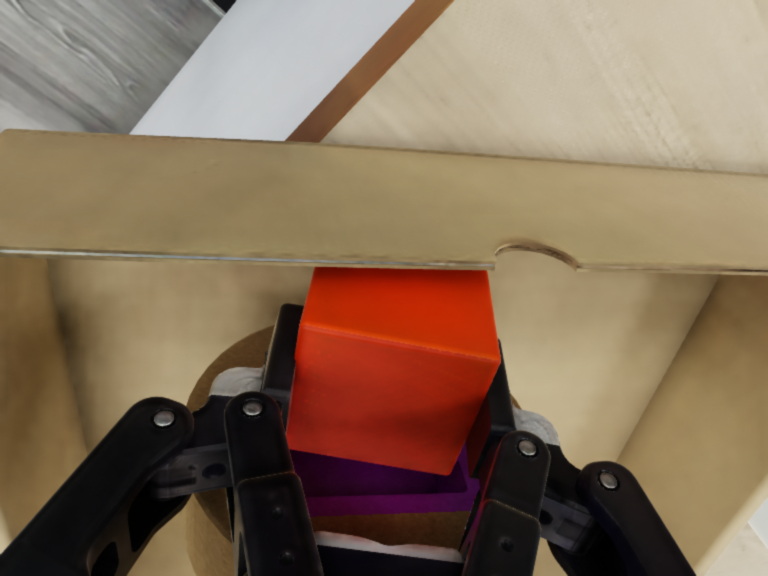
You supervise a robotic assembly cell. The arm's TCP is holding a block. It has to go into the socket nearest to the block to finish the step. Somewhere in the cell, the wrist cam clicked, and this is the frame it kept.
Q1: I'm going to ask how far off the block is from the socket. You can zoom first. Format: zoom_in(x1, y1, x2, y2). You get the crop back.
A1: zoom_in(180, 196, 560, 576)
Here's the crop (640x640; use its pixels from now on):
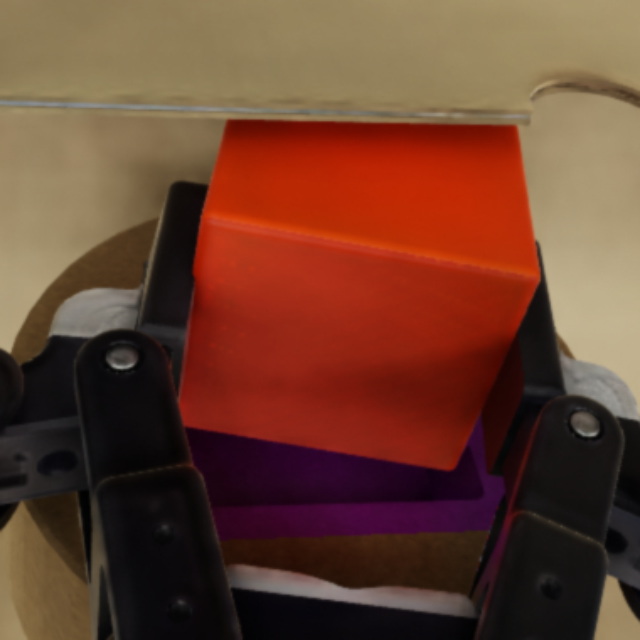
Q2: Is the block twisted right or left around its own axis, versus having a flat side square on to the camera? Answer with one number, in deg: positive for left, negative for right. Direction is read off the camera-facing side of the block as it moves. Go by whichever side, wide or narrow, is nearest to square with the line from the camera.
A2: -7.4
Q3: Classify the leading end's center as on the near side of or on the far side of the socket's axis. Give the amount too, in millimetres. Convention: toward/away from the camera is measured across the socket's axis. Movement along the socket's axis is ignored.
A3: 5.4 mm to the far side
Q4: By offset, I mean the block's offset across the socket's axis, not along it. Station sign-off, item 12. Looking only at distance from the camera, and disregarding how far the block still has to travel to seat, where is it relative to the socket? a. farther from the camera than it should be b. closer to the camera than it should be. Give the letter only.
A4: a
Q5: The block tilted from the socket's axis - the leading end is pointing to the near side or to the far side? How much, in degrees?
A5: 2.8° to the far side
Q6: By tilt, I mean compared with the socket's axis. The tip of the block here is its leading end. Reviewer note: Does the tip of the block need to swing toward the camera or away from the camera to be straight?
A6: The tip needs to swing 2.8° toward the camera.
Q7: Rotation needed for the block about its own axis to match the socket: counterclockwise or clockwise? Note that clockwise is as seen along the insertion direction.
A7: counterclockwise
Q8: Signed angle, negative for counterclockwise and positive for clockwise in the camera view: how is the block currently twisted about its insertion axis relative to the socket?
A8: 11.9°
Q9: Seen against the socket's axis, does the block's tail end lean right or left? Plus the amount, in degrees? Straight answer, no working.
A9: 1.5° right
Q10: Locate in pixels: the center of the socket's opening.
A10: (316, 380)
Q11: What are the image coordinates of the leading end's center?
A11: (323, 341)
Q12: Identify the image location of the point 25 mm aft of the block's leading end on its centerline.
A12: (348, 249)
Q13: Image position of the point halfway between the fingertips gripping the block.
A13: (347, 237)
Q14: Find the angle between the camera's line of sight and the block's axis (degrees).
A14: 43.0
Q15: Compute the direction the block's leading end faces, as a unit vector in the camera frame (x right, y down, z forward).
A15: [-0.19, 0.78, 0.60]
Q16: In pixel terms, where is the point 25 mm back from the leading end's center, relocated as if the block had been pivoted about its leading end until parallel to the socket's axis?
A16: (346, 244)
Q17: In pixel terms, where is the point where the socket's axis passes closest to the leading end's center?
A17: (321, 361)
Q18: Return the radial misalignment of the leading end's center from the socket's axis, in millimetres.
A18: 5.4
